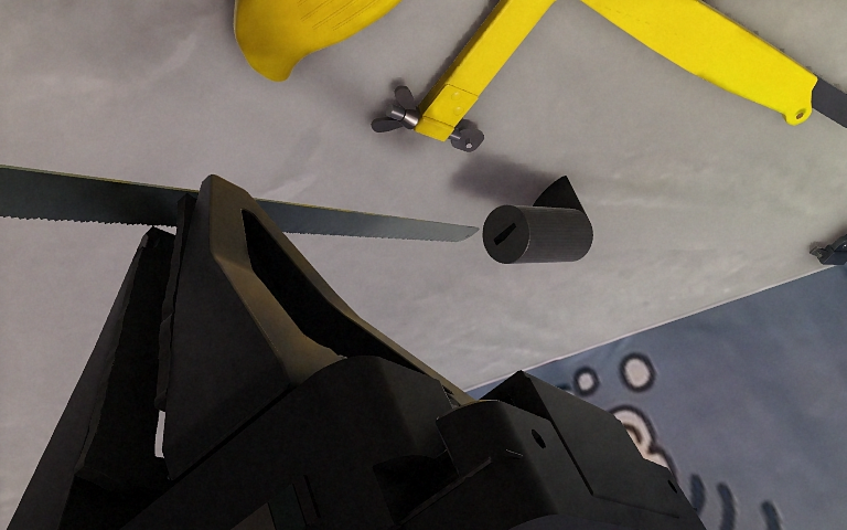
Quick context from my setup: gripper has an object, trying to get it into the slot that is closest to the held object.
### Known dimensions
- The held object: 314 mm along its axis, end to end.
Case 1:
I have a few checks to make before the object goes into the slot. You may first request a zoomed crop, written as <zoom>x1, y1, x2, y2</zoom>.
<zoom>400, 170, 600, 370</zoom>
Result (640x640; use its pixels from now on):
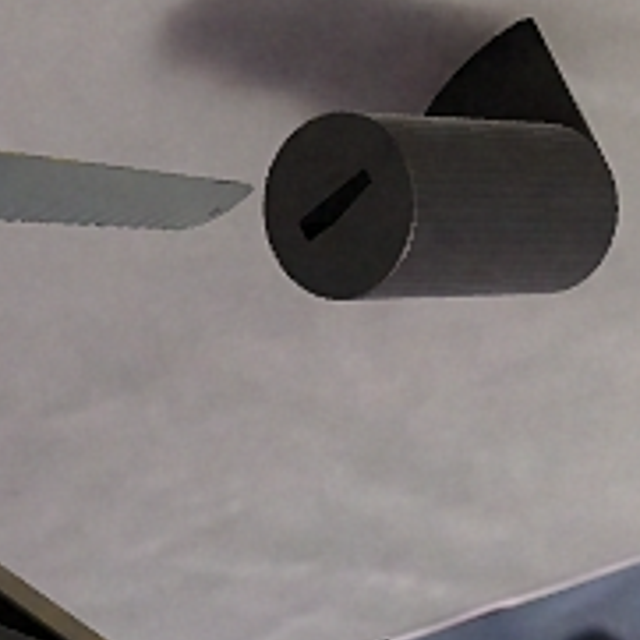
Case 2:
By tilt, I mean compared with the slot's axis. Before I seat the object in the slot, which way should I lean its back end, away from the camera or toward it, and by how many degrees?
Away from the camera, by 22 degrees.
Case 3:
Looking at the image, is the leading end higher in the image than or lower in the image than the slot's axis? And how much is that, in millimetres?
Lower, 0.6 mm
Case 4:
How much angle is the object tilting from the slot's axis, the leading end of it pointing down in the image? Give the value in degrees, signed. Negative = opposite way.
1
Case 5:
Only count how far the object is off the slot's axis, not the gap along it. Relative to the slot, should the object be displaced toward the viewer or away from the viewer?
Away from the viewer
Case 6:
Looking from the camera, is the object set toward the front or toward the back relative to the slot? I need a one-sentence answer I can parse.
It is set toward the front.
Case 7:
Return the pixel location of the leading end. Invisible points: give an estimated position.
[228, 208]
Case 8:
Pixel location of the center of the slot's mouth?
[336, 206]
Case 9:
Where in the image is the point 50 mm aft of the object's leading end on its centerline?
[107, 197]
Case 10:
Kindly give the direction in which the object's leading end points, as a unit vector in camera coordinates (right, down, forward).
[0.35, -0.01, 0.94]
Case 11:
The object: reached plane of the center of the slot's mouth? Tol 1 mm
No
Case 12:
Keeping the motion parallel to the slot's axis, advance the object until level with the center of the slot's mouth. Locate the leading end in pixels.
[351, 210]
